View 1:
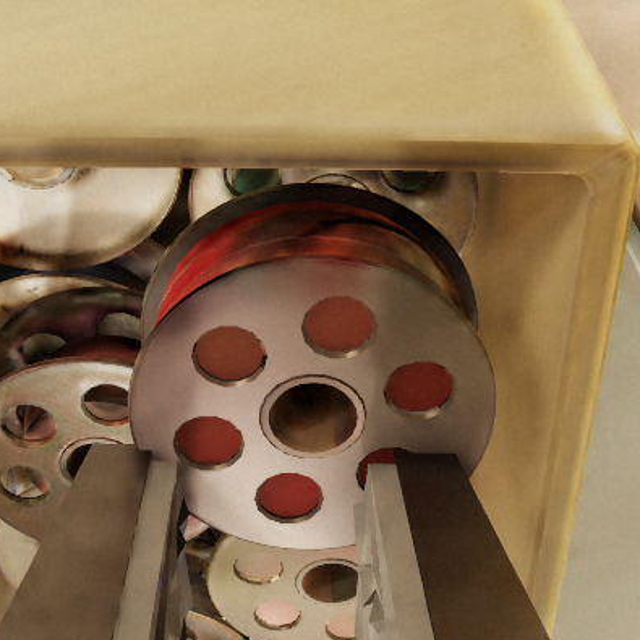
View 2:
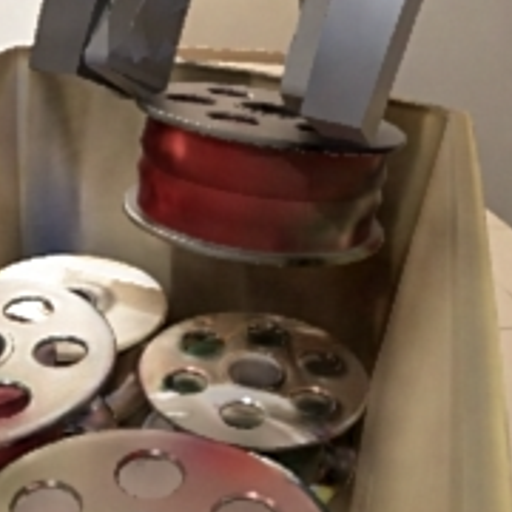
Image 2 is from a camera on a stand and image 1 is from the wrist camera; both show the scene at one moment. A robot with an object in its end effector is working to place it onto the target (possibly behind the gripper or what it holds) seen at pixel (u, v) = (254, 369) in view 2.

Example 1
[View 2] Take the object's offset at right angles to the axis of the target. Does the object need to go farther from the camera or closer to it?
Closer to the camera, by 1.0 mm.
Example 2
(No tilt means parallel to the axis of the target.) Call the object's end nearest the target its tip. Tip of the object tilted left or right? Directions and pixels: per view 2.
Left
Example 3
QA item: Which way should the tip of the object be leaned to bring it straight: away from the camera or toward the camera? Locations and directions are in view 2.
The tip should be leaned 5° away from the camera.
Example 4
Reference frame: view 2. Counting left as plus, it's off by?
1.8 mm
